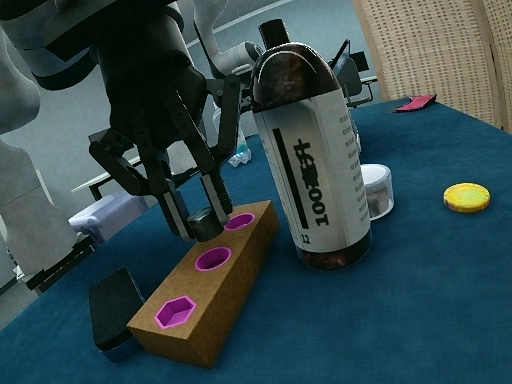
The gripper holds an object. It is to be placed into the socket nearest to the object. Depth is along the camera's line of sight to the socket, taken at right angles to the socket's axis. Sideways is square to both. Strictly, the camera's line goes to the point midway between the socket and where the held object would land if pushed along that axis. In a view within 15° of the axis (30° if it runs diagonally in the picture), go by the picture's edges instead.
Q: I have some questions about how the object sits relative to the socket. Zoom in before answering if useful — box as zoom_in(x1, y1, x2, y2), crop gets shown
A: zoom_in(170, 180, 280, 290)
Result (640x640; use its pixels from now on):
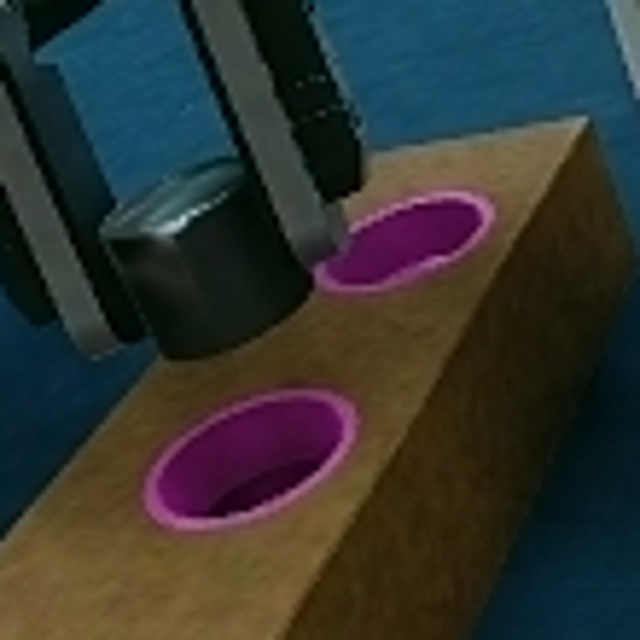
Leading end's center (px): (236, 315)
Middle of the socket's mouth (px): (249, 456)
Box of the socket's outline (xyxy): [157, 398, 342, 518]
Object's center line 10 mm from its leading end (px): (203, 248)
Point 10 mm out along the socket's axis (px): (220, 396)
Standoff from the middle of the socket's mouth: 22 mm
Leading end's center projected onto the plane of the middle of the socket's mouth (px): (299, 450)
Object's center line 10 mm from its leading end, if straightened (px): (207, 248)

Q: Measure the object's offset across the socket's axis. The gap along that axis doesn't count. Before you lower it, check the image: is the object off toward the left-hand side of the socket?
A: No

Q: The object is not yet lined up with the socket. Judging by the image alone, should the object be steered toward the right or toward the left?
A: Toward the left

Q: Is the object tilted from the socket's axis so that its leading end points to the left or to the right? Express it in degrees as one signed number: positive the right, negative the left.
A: 2.3

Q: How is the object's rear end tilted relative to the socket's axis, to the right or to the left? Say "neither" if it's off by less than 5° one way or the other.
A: neither

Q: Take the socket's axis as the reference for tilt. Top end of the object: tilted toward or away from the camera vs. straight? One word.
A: away
